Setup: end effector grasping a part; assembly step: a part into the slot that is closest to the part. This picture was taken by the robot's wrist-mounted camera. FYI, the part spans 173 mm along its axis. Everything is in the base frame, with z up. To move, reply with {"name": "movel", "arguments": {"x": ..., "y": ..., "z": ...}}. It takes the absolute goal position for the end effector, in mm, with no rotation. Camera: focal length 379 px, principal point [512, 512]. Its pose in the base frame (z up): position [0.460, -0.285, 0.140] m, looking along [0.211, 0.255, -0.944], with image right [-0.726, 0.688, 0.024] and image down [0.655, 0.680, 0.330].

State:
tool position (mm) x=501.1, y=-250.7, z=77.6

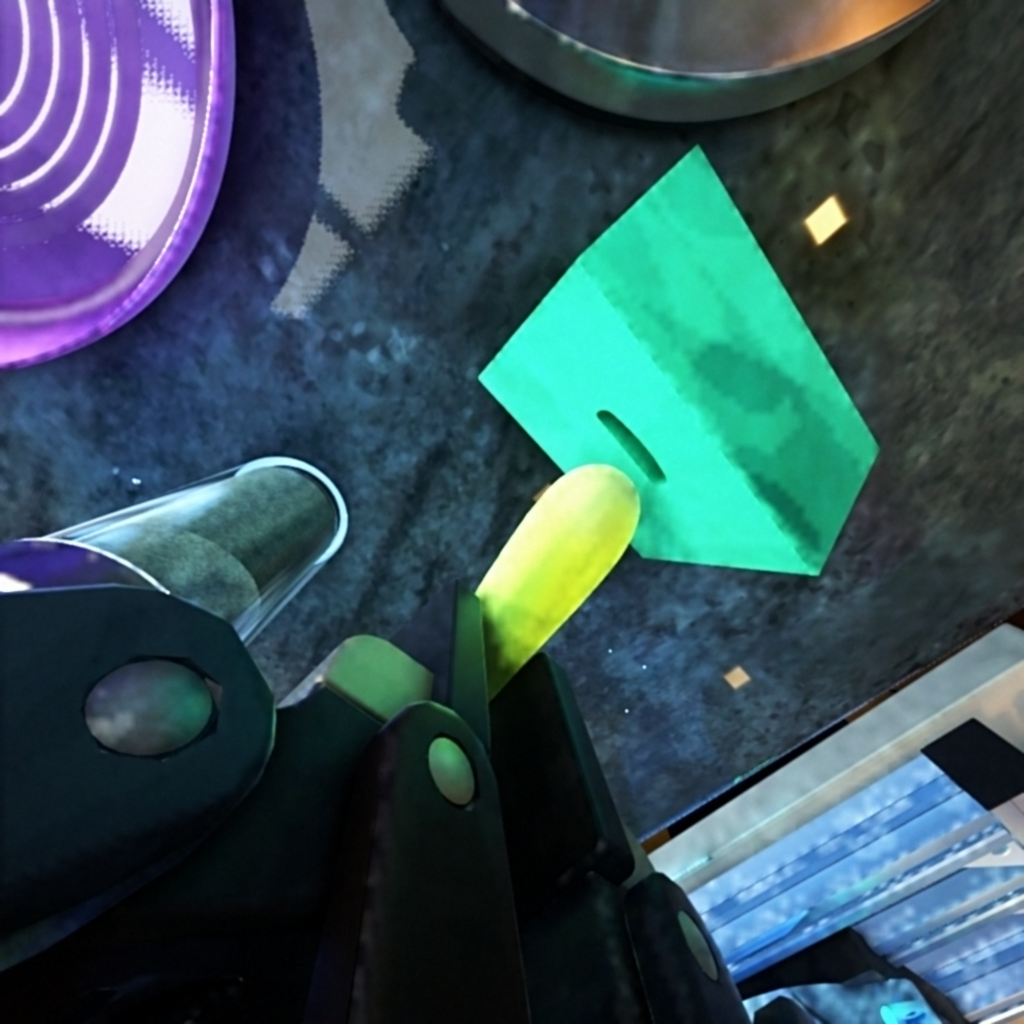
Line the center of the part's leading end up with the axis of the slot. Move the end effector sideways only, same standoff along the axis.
{"name": "movel", "arguments": {"x": 501.5, "y": -252.2, "z": 76.9}}
